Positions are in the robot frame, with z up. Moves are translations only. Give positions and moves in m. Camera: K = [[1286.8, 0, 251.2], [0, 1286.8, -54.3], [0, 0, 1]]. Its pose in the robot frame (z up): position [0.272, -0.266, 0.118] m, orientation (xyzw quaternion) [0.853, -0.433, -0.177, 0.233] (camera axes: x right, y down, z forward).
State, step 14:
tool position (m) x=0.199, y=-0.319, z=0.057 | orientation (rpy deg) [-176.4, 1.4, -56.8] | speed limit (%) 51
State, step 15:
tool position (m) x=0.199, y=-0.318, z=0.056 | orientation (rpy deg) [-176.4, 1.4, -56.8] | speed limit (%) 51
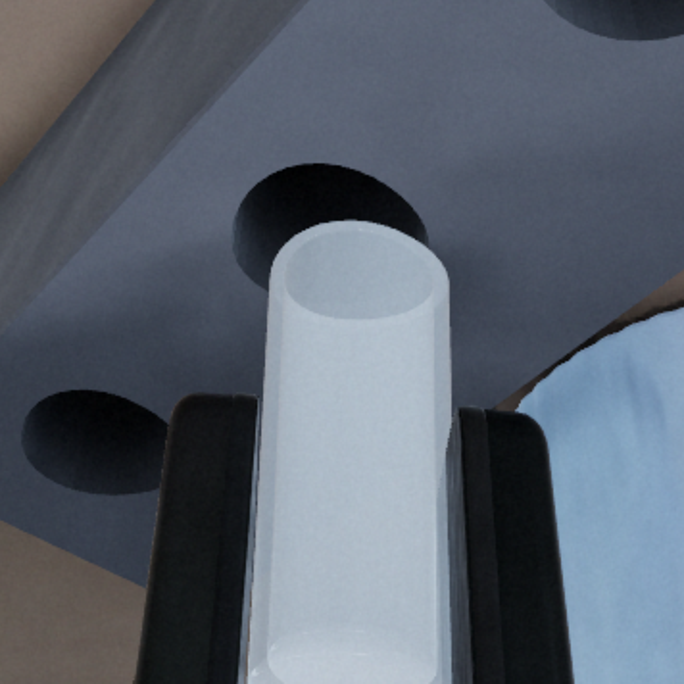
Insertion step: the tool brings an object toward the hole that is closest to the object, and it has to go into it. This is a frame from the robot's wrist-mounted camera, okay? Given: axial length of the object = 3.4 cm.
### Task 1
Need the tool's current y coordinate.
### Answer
-0.318
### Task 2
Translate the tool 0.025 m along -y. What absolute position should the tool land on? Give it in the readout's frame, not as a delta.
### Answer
x=0.199, y=-0.343, z=0.056
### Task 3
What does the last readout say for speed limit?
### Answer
51%
